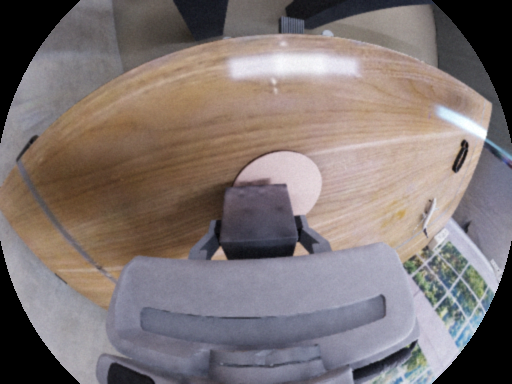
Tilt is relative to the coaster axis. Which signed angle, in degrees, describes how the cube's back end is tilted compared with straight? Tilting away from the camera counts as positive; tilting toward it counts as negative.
+5°

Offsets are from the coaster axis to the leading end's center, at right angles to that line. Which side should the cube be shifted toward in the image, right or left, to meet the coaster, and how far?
Right, 23 mm

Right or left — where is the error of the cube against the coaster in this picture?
Left

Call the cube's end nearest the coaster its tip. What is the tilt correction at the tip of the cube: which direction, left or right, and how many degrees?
Left, 12°
